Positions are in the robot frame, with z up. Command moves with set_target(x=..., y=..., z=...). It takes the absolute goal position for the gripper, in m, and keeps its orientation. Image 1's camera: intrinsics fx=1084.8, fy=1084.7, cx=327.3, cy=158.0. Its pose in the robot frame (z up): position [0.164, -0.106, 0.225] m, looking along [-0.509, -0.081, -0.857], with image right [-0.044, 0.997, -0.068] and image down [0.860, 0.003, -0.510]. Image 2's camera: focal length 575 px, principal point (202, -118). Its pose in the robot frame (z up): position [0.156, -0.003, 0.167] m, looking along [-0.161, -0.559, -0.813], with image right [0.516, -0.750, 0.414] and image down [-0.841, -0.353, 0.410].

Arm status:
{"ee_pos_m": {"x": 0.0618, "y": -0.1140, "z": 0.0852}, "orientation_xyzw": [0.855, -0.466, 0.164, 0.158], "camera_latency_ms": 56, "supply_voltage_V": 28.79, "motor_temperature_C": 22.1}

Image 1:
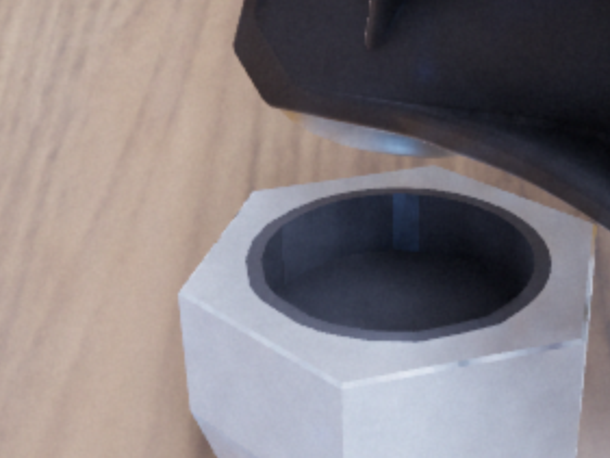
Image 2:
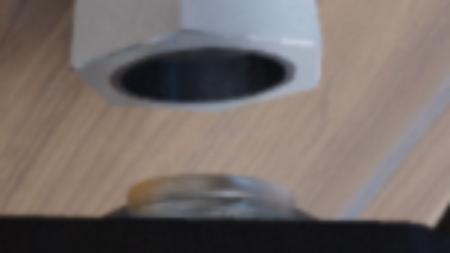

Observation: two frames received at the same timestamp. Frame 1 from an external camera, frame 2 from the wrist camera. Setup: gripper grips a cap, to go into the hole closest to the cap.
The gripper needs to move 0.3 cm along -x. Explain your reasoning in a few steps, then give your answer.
Now at {"x": 0.0618, "y": -0.1140, "z": 0.0852}
Move by {"x": -0.0030, "y": 0.0000, "z": 0.0000}
x: 0.0618 - 0.0030 = 0.0588
y: -0.1140 + 0.0000 = -0.1140
z: 0.0852 + 0.0000 = 0.0852
Answer: set_target(x=0.0588, y=-0.1140, z=0.0852)
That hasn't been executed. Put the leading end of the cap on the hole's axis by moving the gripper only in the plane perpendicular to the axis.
set_target(x=0.0602, y=-0.1148, z=0.0841)
